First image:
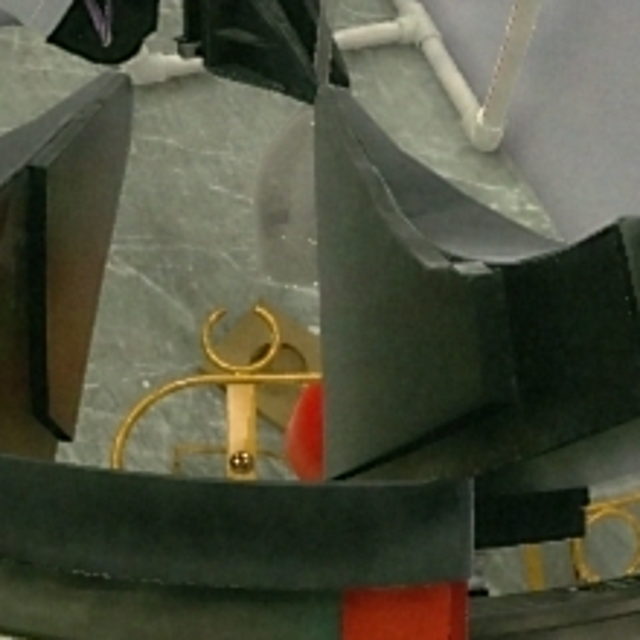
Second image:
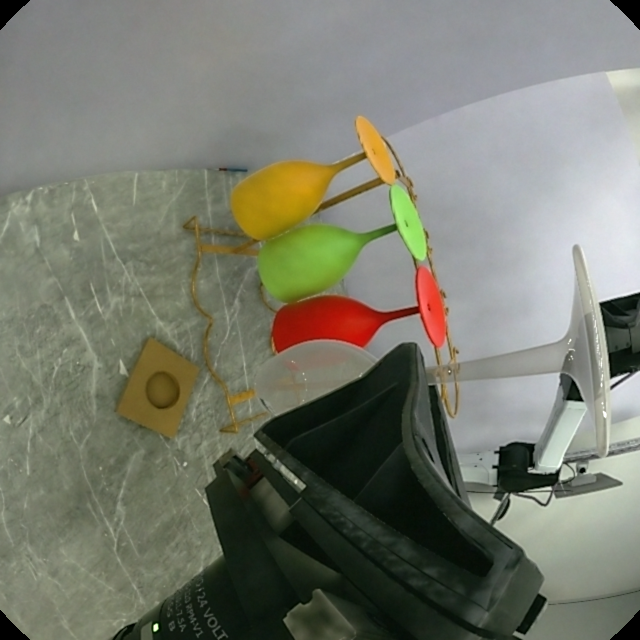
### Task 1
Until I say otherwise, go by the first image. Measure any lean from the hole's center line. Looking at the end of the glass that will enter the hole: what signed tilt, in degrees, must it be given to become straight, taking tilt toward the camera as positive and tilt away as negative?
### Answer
-18°
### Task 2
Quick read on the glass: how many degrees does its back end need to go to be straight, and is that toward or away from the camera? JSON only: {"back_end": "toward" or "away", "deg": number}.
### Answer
{"back_end": "toward", "deg": 18}
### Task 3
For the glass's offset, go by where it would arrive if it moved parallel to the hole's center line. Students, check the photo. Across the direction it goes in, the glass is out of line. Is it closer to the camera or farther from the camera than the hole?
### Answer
Closer
